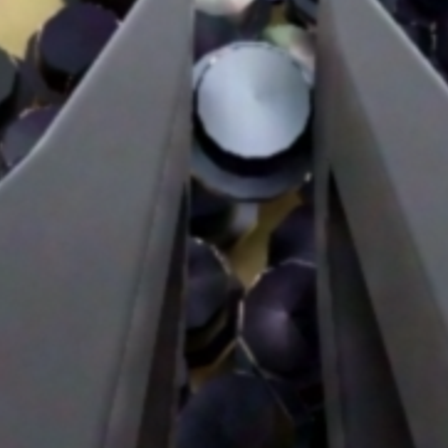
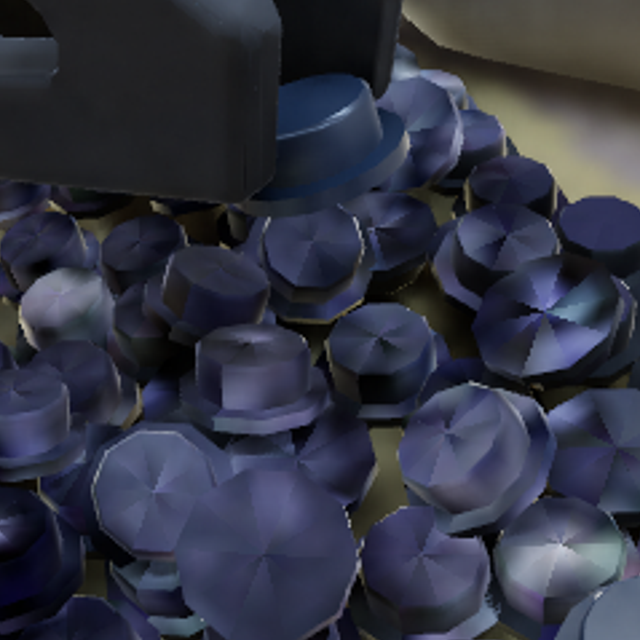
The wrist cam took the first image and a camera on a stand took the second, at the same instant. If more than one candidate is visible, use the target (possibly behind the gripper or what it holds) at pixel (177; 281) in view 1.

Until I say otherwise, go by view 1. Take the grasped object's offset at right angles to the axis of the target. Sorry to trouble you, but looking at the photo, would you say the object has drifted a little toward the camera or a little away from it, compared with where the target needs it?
away
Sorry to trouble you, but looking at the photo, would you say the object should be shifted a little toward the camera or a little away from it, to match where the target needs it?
toward
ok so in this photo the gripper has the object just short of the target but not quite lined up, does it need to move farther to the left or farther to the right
farther to the left
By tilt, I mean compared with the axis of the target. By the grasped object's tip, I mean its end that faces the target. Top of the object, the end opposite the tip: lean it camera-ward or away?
Away
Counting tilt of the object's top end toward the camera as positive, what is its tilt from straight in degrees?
12.7°
